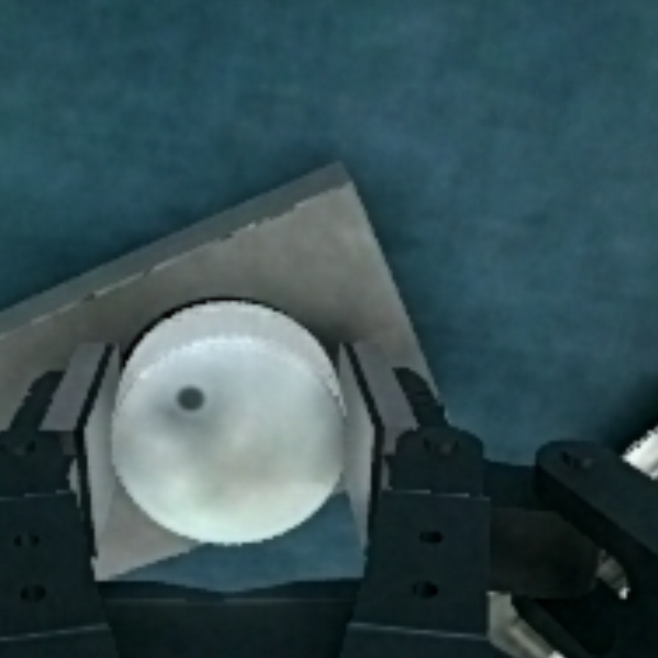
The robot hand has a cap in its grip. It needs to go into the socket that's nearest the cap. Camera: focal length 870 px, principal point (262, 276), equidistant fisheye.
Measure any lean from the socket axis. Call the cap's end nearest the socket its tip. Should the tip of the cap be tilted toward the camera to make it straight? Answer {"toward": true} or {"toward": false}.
{"toward": true}

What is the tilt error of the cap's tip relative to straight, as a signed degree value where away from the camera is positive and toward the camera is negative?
+5°

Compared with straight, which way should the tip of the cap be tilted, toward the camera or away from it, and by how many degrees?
Toward the camera, 5°
